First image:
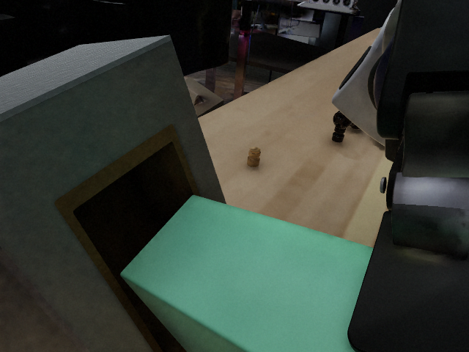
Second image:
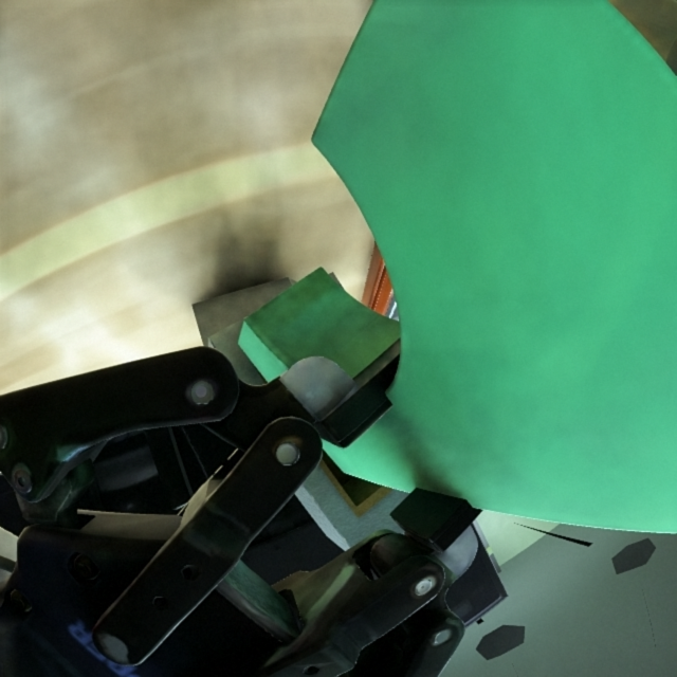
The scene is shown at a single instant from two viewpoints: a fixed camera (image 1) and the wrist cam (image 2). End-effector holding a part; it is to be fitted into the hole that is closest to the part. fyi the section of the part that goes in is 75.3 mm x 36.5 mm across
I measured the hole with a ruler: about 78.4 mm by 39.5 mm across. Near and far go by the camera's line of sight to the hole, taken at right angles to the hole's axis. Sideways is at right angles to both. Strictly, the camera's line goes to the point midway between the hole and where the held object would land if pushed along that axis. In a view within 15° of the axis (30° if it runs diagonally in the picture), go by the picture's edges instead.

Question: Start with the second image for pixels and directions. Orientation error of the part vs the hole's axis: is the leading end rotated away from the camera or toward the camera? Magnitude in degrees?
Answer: 1° away
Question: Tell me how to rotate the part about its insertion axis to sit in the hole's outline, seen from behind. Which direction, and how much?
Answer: Clockwise, 6 degrees
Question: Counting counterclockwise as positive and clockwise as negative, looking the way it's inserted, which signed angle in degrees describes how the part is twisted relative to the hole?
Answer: 6°
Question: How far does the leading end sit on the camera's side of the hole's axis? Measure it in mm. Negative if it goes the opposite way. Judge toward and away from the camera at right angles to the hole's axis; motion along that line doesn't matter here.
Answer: 9.2
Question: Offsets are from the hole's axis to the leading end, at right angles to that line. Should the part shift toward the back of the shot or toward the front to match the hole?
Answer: Toward the back
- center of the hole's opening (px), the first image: (171, 259)
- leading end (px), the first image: (199, 292)
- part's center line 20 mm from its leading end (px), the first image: (239, 313)
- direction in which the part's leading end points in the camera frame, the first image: [-0.77, -0.18, 0.61]
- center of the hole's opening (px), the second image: (343, 417)
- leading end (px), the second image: (320, 385)
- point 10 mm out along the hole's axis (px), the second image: (352, 417)
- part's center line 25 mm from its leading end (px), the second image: (339, 377)
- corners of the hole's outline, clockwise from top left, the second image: (262, 368), (331, 326), (414, 457), (356, 507)
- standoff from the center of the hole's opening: 4.3 mm
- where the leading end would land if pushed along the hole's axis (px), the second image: (317, 386)
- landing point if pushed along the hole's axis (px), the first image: (191, 287)
